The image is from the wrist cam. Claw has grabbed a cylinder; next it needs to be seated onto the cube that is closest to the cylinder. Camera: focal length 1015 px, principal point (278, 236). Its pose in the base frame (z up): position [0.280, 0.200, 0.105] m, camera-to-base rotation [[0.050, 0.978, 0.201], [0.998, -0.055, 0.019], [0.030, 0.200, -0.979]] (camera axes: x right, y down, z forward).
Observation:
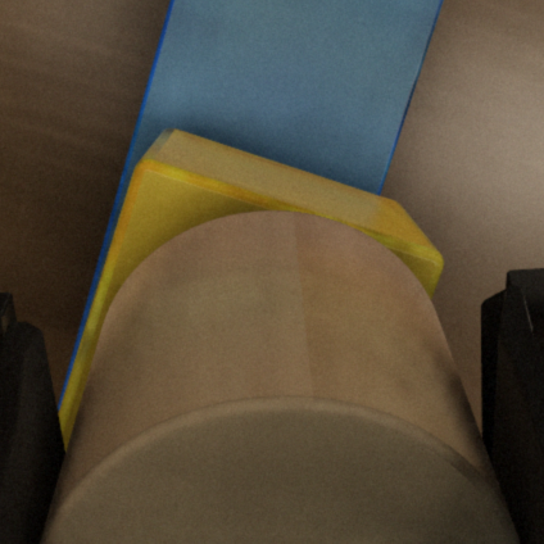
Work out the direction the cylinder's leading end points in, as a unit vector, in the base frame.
[-0.18, 0.01, -0.98]
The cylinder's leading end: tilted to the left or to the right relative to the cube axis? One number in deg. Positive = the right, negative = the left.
0
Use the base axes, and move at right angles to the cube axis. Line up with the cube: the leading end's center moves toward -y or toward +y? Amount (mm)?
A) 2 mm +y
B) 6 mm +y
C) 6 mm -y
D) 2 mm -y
D
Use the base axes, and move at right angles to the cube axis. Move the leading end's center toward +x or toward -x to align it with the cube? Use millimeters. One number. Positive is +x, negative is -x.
0
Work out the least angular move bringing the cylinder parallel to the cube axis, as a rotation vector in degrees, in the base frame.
[-1, -10, 0]
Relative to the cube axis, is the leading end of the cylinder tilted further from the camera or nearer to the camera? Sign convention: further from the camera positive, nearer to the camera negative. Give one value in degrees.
-10
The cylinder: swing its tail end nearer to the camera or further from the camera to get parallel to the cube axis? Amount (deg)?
10° nearer
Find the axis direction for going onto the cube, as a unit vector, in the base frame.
[0.00, 0.00, -1.00]
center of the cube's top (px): (244, 357)
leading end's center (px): (271, 369)
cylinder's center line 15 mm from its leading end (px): (275, 470)
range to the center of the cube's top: 9.3 cm
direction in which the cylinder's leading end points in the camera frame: [-0.03, -0.37, 0.93]
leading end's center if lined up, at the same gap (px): (244, 371)
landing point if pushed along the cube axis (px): (270, 355)
